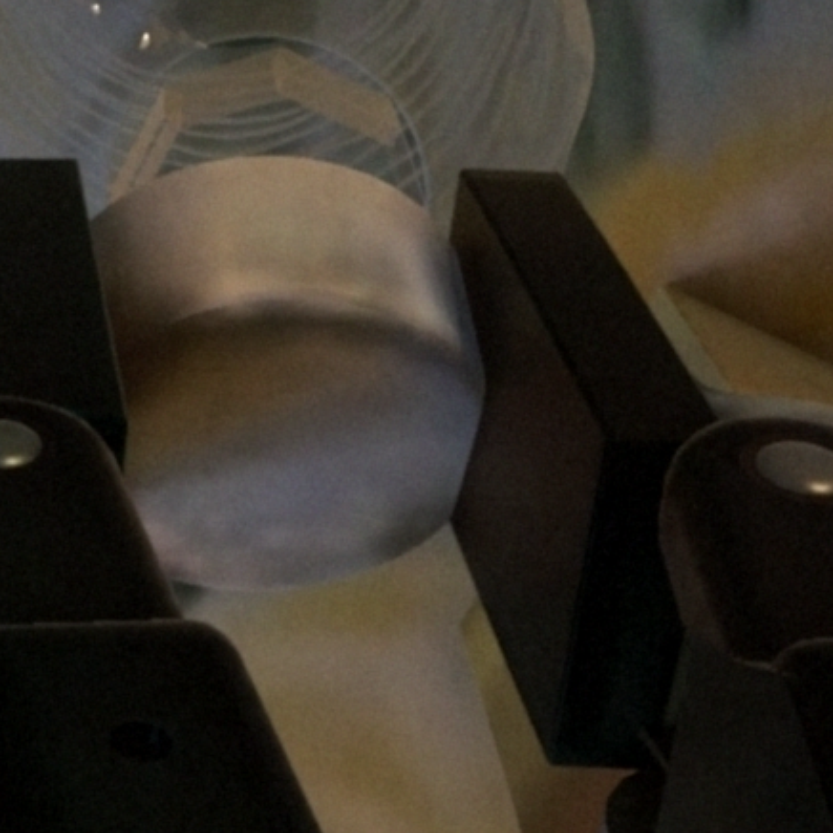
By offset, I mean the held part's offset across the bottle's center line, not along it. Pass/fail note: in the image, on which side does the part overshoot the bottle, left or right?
Left
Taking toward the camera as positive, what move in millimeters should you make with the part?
2 mm
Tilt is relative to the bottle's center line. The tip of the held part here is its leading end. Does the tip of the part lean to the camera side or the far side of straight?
It leans to the camera side, by 26.8°.
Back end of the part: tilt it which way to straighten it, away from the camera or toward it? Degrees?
Toward the camera, 26.8°
